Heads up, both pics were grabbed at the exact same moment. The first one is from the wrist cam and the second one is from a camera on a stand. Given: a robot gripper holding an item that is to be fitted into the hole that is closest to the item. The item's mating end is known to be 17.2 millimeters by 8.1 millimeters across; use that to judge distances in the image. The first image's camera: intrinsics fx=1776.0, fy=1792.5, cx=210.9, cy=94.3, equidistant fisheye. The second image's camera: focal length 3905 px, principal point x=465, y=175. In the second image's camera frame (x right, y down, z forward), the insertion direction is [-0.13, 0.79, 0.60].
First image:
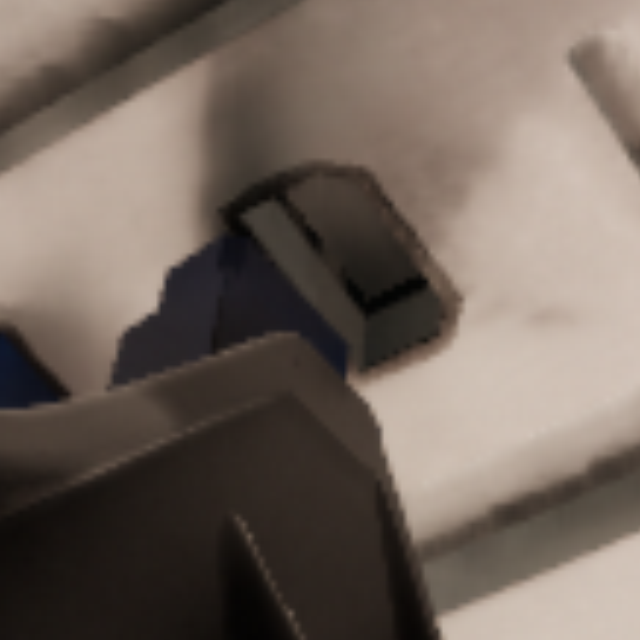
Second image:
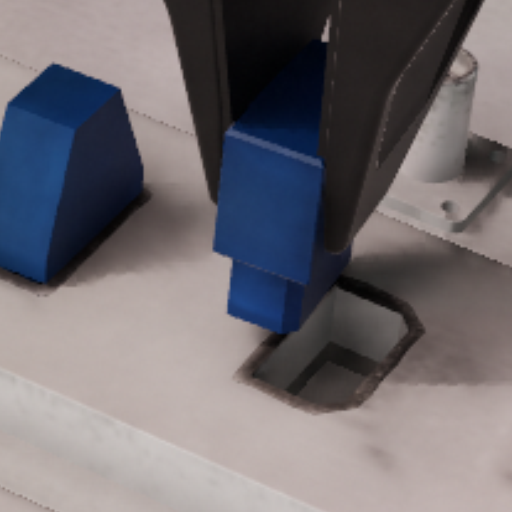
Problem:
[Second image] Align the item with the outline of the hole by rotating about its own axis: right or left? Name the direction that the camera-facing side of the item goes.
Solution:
Left

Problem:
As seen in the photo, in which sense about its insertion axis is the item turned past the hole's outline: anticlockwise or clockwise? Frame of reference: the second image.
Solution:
anticlockwise

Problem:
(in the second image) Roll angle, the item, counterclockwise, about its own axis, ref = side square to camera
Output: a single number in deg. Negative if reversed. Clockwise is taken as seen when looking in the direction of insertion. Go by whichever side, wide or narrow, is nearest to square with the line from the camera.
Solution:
-20

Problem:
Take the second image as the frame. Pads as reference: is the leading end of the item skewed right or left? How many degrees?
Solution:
0 degrees

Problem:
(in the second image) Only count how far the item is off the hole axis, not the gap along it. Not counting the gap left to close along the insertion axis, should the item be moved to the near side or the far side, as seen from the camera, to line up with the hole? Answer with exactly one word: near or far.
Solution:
near

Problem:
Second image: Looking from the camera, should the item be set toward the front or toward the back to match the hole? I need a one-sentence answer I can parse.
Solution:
It should be set toward the front.

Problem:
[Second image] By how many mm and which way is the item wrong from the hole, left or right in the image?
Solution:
5.9 mm left
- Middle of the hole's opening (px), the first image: x=351, y=271
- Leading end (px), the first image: x=263, y=314
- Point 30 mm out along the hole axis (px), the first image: x=330, y=496
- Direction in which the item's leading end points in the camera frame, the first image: [0.11, -0.48, 0.87]
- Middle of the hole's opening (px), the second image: x=336, y=346
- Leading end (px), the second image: x=291, y=283
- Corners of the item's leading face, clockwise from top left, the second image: x=290, y=229, x=355, y=253, x=293, y=338, x=225, y=314
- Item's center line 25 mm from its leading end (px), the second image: x=313, y=104
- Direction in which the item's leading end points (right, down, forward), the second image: [-0.12, 0.79, 0.61]
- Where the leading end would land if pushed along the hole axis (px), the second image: x=288, y=310
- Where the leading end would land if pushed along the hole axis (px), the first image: x=267, y=288
